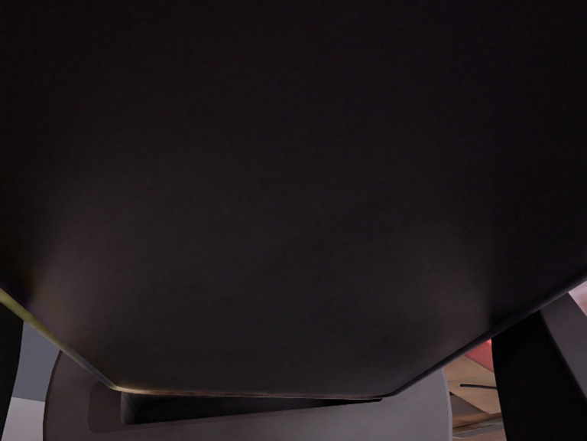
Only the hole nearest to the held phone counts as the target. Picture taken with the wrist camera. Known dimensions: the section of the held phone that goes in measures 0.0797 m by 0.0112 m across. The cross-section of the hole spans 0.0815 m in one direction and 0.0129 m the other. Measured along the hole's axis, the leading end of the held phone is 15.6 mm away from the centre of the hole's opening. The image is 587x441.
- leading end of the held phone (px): (256, 378)
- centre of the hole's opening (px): (255, 391)
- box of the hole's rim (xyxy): [119, 361, 385, 425]
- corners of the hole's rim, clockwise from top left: (121, 382), (377, 361), (385, 401), (119, 425)
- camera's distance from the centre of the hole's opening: 18.3 cm
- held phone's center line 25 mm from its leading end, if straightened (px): (261, 350)
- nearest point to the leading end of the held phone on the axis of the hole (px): (258, 377)
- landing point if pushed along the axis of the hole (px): (253, 392)
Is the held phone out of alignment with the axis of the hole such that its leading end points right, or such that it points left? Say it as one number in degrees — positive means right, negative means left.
1
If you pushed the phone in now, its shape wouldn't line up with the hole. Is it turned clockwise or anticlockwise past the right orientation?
It's turned clockwise past it.
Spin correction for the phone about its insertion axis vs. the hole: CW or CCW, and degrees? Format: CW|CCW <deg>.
CCW 7
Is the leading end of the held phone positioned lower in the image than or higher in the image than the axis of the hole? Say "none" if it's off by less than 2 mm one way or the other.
none
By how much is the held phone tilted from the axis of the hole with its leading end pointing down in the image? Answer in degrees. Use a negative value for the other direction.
-6
